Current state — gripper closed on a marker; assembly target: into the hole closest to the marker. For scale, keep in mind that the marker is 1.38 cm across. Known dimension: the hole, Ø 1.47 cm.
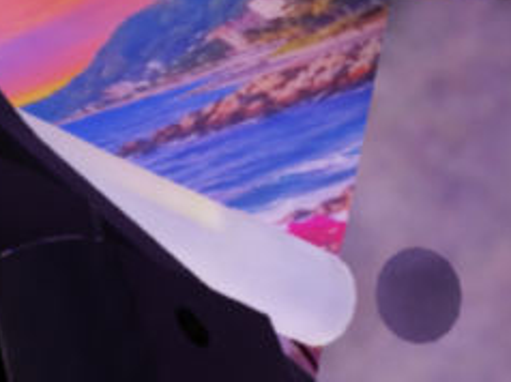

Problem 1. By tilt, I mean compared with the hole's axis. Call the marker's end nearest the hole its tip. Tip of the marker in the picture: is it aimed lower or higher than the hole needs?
lower
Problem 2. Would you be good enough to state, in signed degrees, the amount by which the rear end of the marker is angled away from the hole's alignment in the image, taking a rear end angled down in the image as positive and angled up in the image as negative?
-2°
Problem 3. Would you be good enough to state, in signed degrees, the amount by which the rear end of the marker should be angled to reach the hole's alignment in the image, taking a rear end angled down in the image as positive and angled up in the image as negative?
+2°
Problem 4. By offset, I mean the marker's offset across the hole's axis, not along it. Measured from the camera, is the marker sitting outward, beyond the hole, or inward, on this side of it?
Outward
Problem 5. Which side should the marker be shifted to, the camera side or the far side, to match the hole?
The camera side, 1.6 mm.
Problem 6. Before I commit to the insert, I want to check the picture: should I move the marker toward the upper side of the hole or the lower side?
Move it toward the upper side in the picture.
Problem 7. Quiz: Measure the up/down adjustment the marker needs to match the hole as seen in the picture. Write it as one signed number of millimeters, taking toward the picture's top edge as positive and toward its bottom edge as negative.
+6.4 mm
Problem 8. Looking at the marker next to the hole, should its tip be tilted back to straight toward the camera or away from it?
Its tip should be tilted back away from the camera.
